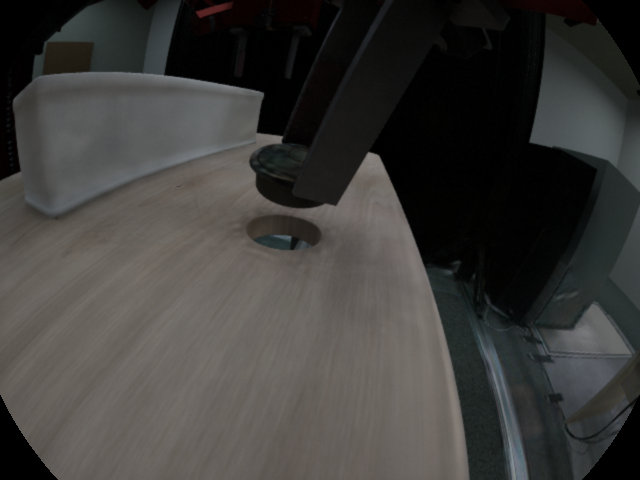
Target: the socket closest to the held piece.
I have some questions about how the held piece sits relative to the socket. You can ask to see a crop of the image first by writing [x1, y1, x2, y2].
[220, 120, 370, 270]
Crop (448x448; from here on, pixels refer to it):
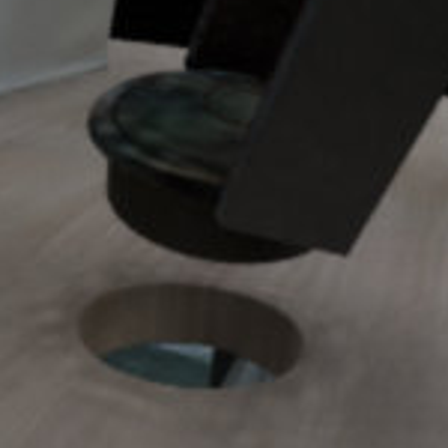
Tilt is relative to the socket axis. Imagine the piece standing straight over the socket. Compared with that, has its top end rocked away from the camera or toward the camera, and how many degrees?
Toward the camera, 15 degrees.
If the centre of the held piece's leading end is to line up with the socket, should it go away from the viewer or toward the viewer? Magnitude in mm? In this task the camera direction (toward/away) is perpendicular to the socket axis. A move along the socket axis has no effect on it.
0 mm
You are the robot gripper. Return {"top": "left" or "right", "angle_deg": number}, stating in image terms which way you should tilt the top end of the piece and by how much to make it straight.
{"top": "left", "angle_deg": 2}
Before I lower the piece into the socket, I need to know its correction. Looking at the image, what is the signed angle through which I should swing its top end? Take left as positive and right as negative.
2°
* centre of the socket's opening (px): (191, 327)
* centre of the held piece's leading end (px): (222, 195)
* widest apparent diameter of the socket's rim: 226 px
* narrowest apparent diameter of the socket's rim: 104 px
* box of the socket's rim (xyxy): [77, 281, 303, 387]
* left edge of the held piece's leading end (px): (107, 178)
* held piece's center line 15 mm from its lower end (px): (236, 121)
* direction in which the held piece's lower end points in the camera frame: [-0.21, 0.71, 0.67]
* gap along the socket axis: 27 mm
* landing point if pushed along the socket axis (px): (205, 328)
